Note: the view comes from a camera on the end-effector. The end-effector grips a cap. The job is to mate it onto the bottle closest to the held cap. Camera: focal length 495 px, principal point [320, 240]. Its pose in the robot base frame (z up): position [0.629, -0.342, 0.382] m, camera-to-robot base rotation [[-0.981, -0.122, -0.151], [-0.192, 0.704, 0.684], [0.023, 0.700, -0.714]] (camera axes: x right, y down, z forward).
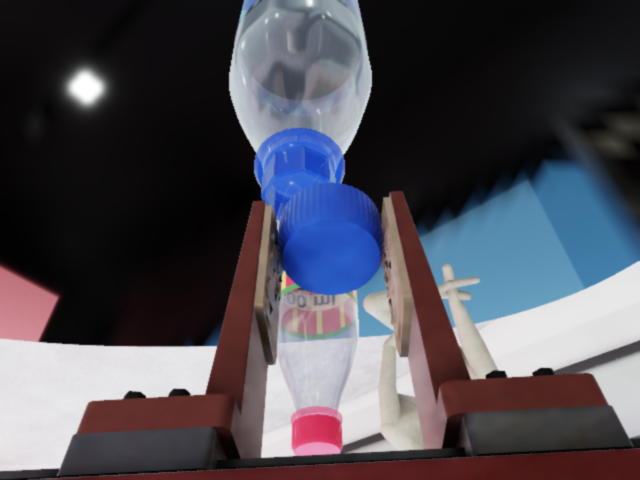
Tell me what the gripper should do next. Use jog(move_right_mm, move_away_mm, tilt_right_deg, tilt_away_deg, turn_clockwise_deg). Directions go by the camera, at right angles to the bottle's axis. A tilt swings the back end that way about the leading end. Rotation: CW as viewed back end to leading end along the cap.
jog(-9.5, 2.1, 1, 7, 0)
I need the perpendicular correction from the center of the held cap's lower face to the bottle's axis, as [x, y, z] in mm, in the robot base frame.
[8.8, 4.0, 0.0]
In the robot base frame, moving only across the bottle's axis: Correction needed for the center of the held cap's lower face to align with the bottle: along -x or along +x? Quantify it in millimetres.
+x, 9 mm
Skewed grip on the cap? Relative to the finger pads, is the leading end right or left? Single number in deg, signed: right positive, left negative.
0
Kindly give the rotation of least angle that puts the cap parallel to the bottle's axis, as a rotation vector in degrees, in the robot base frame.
[-6, -2, 0]
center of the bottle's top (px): [299, 198]
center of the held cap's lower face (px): [330, 225]
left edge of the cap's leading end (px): [279, 226]
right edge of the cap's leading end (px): [380, 225]
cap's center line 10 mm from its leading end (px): [330, 246]
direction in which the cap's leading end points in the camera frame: [-0.01, -0.61, 0.79]
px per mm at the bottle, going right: 3.1
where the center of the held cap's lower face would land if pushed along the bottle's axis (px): [328, 193]
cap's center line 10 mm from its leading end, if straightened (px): [331, 249]
